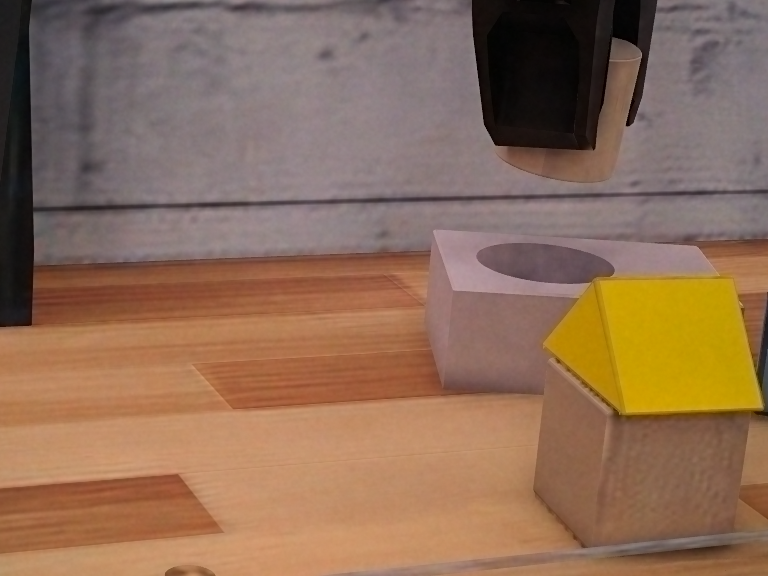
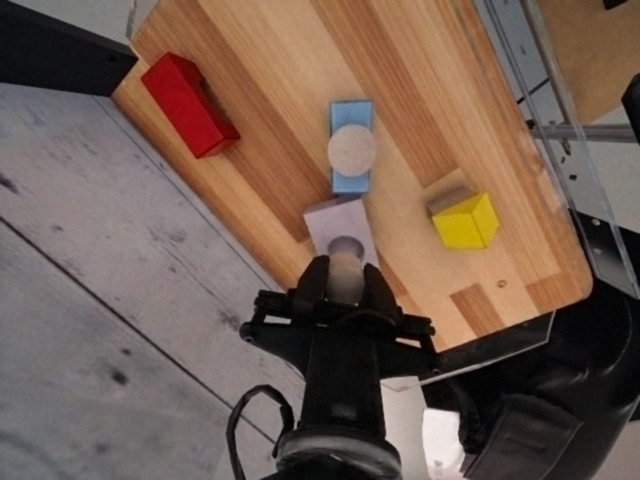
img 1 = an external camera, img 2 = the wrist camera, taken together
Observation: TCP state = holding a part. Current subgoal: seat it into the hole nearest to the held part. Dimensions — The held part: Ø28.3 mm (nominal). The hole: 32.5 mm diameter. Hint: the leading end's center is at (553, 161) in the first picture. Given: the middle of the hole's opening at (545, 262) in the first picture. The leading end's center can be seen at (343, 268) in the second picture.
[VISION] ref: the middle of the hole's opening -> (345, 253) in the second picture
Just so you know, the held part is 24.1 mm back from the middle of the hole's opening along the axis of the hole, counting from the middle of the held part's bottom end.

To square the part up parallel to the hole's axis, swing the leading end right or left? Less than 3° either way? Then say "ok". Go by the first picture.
Right

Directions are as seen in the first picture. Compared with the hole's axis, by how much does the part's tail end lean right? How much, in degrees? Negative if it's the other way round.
6

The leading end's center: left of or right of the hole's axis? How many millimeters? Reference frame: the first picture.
0.7 mm left

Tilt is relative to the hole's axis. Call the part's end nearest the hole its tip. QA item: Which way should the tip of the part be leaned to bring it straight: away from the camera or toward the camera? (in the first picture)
The tip should be leaned 3° toward the camera.

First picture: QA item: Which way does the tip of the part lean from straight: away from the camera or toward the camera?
The tip leans 3° away from the camera.
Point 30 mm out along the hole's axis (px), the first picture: (559, 138)
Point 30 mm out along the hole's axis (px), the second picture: (344, 272)
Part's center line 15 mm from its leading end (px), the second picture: (343, 278)
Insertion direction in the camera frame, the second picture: [0.13, -0.41, 0.90]
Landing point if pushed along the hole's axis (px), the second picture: (344, 254)
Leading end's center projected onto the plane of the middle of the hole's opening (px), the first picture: (542, 261)

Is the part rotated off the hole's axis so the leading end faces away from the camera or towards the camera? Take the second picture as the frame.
Away

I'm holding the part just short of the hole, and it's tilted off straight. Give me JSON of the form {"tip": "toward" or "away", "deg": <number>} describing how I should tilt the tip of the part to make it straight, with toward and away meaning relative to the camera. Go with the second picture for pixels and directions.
{"tip": "toward", "deg": 6}
